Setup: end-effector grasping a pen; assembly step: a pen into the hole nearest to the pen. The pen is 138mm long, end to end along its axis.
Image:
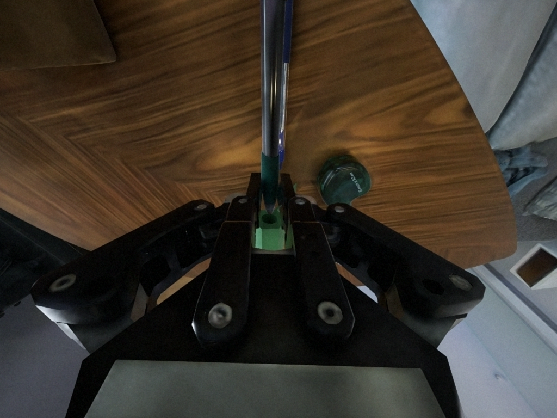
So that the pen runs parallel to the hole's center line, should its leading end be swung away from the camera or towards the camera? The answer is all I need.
towards
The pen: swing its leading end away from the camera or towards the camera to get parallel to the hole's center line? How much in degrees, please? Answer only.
towards, 7 degrees
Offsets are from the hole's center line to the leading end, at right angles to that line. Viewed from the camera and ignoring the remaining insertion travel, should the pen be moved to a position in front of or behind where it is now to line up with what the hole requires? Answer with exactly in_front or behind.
behind
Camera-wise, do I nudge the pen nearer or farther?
farther
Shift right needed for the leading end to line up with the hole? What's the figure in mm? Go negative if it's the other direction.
-0.1
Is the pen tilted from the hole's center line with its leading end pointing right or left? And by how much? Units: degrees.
left, 1 degree
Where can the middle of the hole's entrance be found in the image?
[269, 218]
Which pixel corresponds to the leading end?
[269, 213]
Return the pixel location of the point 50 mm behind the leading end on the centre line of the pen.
[271, 155]
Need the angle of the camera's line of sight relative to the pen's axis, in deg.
43 degrees
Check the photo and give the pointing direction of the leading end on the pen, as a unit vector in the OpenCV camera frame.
[-0.05, 0.69, 0.72]
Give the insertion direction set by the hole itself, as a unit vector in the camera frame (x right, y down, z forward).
[-0.03, 0.77, 0.63]
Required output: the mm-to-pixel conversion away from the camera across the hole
0.8
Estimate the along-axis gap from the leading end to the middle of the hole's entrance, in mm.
9.8 mm
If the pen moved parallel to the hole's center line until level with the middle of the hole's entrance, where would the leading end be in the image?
[269, 222]
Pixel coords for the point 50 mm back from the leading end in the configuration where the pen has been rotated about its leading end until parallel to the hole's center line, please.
[269, 150]
